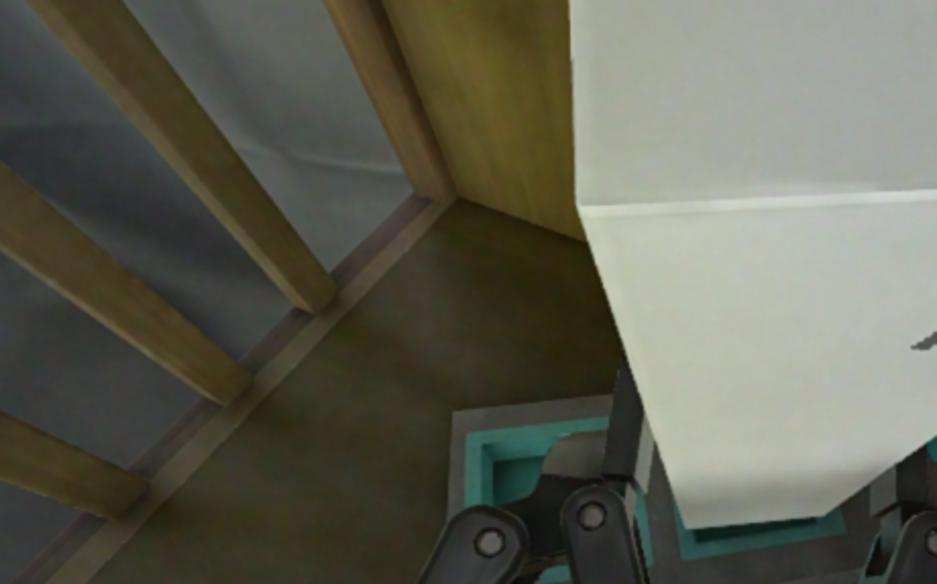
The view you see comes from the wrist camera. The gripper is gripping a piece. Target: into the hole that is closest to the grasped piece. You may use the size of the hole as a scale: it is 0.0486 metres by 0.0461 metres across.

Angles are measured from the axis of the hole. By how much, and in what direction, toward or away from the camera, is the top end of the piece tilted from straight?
10° toward the camera
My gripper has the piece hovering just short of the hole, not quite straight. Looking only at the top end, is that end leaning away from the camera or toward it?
Toward the camera.
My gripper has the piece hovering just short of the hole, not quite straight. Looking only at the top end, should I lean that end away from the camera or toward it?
Away from the camera.
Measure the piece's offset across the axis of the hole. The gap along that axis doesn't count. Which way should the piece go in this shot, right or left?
It should go right.
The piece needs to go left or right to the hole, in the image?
Right
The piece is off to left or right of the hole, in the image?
Left
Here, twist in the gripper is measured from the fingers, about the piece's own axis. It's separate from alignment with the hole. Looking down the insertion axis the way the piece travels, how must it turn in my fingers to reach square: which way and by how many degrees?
Clockwise, 10 degrees
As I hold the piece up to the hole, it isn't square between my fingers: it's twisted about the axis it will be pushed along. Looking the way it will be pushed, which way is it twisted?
Counterclockwise
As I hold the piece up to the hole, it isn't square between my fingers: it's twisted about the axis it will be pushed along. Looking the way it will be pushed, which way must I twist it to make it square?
Clockwise
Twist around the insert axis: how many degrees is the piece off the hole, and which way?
4°, clockwise
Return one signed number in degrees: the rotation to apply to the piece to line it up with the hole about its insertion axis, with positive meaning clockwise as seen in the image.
-4
